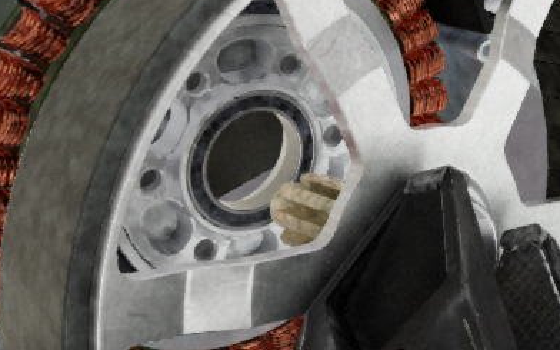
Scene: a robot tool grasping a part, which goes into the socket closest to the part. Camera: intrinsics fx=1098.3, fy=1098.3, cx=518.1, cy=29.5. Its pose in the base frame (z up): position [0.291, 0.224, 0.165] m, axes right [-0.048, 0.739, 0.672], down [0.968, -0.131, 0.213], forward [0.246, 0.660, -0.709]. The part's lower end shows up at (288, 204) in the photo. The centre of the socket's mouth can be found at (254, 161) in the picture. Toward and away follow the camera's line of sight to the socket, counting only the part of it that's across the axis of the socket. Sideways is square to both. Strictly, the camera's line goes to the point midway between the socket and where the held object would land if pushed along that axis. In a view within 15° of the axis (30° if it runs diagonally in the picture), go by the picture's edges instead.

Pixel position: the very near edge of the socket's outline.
(217, 137)
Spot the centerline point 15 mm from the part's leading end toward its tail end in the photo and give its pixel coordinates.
(358, 229)
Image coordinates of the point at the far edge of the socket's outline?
(290, 182)
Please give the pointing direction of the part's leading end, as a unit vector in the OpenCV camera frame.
[-0.73, -0.10, 0.67]
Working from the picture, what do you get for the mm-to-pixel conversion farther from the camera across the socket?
5.7
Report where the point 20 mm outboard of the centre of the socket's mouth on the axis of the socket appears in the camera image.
(330, 205)
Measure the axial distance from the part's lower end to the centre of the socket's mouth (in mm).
14.1 mm
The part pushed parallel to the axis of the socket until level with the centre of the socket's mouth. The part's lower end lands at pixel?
(237, 172)
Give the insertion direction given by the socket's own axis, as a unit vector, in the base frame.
[0.00, 0.00, -1.00]
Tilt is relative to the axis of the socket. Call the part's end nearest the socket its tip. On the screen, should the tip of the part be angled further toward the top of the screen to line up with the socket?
Yes
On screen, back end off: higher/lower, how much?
Higher, 8°
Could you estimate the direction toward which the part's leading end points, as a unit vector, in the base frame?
[0.10, -0.08, -0.99]
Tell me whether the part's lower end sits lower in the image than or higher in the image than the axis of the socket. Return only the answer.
Lower
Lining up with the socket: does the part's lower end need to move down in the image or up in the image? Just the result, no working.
Up
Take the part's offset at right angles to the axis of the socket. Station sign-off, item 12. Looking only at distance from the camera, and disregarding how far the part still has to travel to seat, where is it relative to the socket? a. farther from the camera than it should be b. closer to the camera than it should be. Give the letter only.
b
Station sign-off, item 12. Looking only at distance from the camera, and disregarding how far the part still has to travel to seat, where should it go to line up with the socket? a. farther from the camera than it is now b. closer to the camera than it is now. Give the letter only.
a
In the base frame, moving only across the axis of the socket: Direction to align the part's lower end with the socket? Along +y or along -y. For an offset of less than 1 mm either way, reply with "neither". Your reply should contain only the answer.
+y
